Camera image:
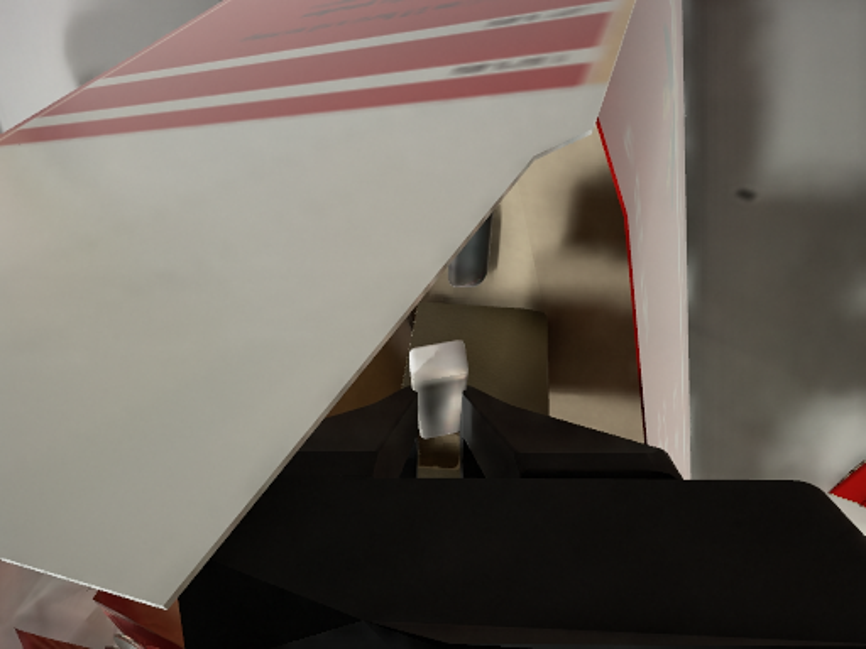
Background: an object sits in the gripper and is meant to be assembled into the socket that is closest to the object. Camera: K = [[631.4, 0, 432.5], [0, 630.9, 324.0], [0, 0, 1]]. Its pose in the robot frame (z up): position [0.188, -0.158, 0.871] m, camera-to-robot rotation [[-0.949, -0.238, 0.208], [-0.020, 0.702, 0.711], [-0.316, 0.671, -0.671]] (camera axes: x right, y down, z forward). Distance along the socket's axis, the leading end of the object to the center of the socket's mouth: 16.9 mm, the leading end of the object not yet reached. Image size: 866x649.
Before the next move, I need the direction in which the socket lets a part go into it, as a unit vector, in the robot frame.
[-0.04, 1.00, 0.00]

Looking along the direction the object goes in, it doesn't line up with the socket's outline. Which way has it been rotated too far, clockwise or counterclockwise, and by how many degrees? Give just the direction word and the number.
counterclockwise 12

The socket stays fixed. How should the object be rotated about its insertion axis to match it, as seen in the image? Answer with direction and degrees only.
clockwise 12 degrees

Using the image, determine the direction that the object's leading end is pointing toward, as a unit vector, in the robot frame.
[0.00, 0.99, -0.11]

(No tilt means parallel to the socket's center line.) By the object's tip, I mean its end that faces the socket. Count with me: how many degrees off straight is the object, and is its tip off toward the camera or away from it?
7 degrees, away from the camera.

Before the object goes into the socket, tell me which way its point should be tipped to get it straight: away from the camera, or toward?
Toward

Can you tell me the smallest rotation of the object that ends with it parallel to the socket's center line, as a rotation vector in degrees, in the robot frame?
[6, 0, 3]

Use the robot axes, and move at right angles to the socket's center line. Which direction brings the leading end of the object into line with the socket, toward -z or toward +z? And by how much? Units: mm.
-z, 3.0 mm

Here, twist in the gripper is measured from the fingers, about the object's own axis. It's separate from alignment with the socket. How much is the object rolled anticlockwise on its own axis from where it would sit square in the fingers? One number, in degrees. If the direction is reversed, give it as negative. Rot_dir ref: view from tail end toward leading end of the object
+6

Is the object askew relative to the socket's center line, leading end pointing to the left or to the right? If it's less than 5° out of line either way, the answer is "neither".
neither

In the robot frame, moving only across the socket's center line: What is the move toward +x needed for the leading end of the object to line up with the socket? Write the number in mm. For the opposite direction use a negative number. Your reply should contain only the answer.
+1.3

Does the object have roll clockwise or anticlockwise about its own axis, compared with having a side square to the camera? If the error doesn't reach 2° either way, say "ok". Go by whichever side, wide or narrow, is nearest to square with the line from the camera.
Anticlockwise

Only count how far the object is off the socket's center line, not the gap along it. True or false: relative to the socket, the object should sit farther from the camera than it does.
True

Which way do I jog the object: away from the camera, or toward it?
away
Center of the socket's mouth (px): (437, 450)
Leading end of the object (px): (437, 422)
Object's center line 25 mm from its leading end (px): (436, 364)
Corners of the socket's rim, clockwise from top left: (416, 431), (461, 435), (458, 469), (411, 465)
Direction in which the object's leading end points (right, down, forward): [0.01, 0.62, 0.78]
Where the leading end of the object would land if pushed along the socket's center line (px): (438, 460)
